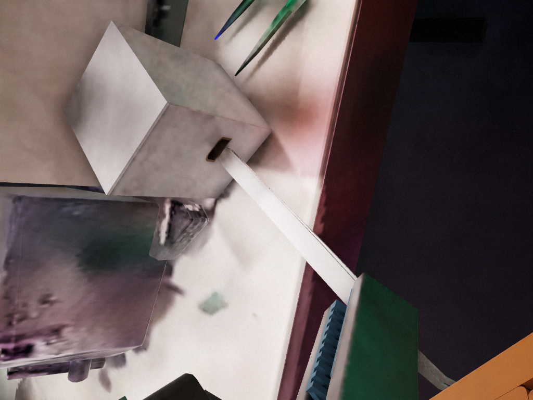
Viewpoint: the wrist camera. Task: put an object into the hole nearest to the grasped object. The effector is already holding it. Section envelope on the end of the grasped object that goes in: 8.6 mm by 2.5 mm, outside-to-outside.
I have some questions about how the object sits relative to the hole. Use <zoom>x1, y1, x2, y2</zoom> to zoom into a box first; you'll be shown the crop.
<zoom>200, 100, 300, 200</zoom>
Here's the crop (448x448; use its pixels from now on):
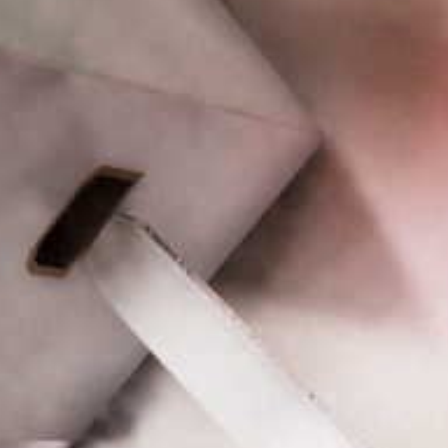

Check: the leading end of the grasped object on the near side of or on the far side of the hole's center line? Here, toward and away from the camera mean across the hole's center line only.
far side

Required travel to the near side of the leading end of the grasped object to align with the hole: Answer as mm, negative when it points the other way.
+3.6

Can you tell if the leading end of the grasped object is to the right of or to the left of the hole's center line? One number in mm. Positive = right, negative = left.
+1.0

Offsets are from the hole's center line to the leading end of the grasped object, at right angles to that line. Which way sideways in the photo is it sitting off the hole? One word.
right

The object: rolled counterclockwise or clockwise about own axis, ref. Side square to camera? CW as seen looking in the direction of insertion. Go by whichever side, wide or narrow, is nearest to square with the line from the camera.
counterclockwise

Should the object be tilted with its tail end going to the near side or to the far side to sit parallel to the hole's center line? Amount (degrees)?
5 deg to the near side

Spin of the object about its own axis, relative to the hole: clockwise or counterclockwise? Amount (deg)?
1 deg clockwise

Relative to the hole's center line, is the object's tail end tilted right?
yes
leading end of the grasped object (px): (101, 238)
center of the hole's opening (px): (79, 222)
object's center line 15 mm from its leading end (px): (199, 341)
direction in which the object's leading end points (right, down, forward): [-0.65, -0.69, 0.31]

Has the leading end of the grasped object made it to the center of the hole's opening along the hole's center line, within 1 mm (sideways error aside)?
yes
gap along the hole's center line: 0.5 mm
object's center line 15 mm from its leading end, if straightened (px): (179, 348)
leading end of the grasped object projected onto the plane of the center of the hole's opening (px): (99, 234)
